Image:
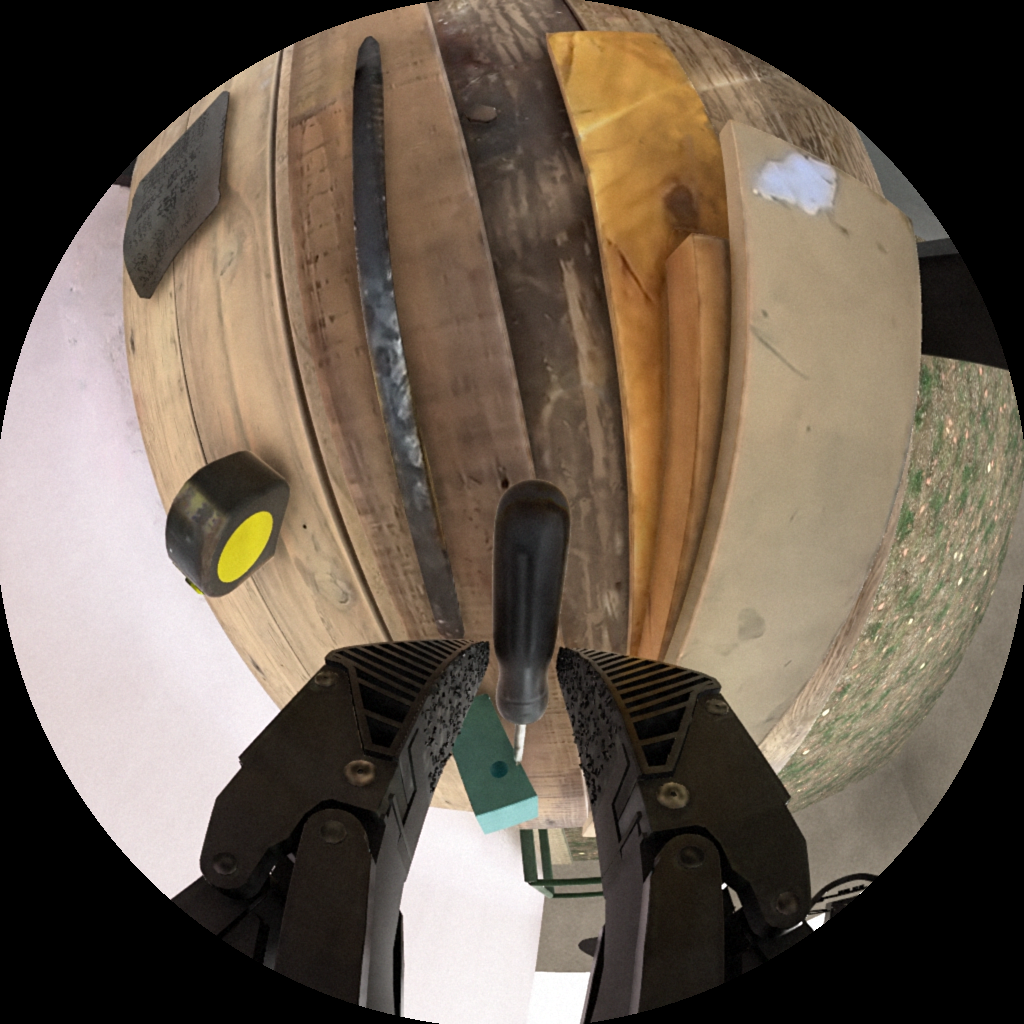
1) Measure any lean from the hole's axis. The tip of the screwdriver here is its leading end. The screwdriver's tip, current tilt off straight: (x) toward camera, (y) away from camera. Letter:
y
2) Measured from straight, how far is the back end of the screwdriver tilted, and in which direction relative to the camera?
2°, toward the camera
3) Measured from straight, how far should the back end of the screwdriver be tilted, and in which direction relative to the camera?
2°, away from the camera
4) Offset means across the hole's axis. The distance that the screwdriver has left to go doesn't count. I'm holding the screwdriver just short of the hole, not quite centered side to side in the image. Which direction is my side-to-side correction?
Leftward.
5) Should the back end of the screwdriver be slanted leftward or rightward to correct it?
It should be slanted leftward.
